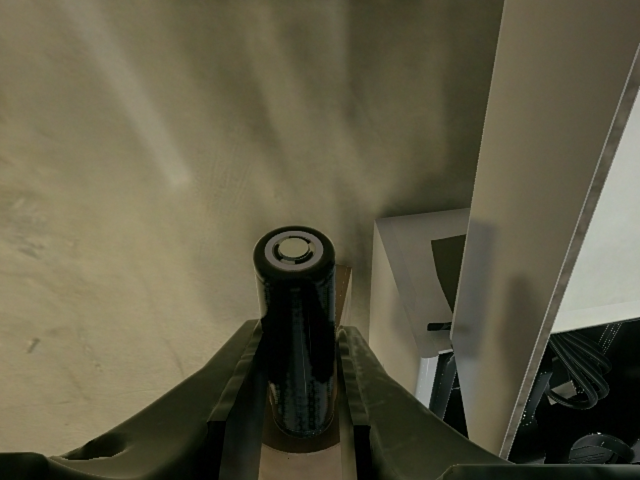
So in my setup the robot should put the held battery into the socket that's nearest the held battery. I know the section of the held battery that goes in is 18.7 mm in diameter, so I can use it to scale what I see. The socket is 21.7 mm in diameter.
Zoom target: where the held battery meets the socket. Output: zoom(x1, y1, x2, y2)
zoom(120, 160, 440, 480)
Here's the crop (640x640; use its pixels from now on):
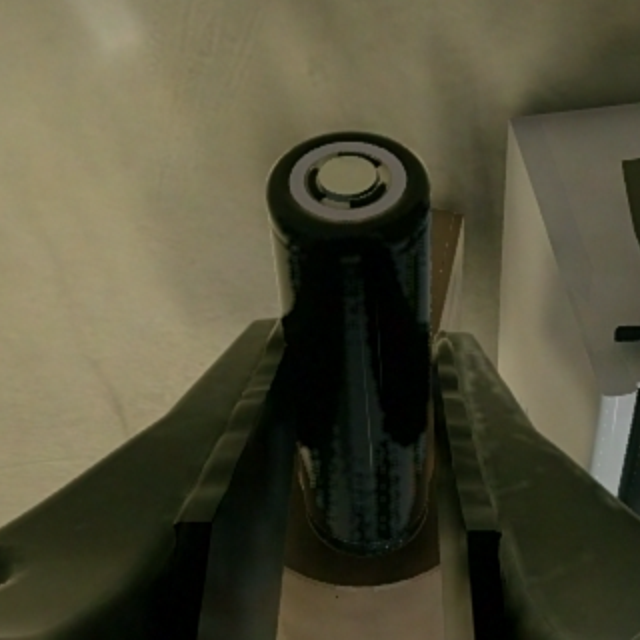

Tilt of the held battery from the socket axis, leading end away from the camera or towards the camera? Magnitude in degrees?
towards, 1°

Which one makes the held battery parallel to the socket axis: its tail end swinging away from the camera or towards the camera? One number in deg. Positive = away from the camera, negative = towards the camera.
-1

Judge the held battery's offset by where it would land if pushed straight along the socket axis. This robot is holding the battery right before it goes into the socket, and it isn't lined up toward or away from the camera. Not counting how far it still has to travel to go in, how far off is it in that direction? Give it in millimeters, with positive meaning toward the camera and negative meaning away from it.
+9.0 mm

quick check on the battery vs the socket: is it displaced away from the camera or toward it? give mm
toward the camera, 9.0 mm

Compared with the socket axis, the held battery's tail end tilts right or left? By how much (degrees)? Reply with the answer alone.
right, 1°
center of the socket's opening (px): (365, 459)
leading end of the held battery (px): (367, 503)
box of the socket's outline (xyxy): [297, 402, 433, 522]
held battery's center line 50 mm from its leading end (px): (354, 273)
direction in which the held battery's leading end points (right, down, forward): [0.01, 0.76, 0.65]
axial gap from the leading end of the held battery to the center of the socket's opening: 0.21 cm
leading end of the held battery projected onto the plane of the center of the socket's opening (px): (367, 511)
